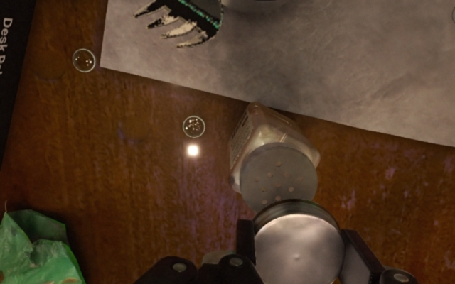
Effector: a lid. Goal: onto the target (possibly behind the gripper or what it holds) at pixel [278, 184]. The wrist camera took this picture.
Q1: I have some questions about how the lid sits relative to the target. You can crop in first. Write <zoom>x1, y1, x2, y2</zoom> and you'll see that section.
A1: <zoom>170, 34, 420, 284</zoom>
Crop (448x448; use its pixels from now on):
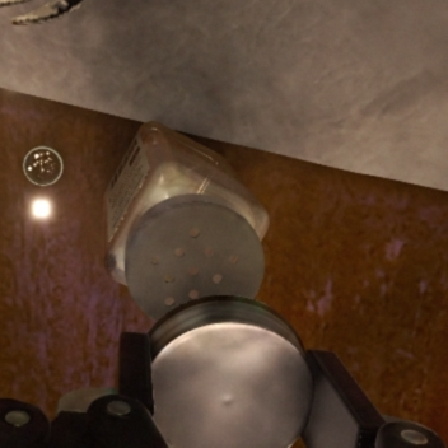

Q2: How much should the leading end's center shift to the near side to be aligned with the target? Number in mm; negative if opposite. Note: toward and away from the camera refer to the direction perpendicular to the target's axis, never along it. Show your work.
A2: Leading end at (220,370), target at (195,269)
Gap along the axis ≈ 24.7 mm
Pushed straight on, it lands at (205,325)
Its miss has a component of 56.7 px to the far side
Scale that way ≈ 3.15 px/mm
Offset = 56.7 / 3.15 = 18.0 mm
=> 18.0

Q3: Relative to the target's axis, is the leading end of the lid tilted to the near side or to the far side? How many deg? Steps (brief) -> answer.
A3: If it were straight, the lid would be seen about 32° from end-on
It's seen about 34° from end-on
Its back end leans 34 - 32 = 2° to the far side, so its leading end points to the near side
=> Near side, 2°

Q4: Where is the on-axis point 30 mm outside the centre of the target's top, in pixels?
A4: (211,317)

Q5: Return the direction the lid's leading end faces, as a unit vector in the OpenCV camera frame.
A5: [0.03, -0.30, 0.95]

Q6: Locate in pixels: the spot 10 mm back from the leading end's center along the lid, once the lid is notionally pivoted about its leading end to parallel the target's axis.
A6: (227,392)
